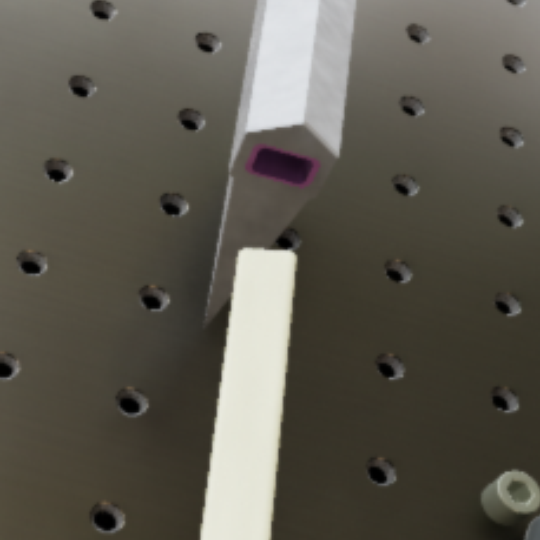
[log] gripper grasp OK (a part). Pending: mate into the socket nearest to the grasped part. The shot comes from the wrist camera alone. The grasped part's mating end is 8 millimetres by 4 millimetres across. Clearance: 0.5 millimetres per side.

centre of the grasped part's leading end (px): (266, 257)
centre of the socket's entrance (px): (282, 166)
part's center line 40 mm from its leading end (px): (240, 493)
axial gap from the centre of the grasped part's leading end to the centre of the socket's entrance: 27.0 mm
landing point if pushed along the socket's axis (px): (286, 121)
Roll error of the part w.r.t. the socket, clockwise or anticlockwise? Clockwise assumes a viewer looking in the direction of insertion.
anticlockwise
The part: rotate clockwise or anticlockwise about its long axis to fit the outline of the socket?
clockwise
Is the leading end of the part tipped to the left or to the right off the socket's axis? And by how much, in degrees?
left, 1°
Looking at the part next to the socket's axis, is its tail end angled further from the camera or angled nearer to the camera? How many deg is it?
nearer, 4°
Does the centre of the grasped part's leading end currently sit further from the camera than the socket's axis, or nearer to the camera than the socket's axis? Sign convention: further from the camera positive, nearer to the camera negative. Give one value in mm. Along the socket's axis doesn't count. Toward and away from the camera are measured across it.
-8.5
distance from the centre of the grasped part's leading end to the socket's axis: 8.6 mm
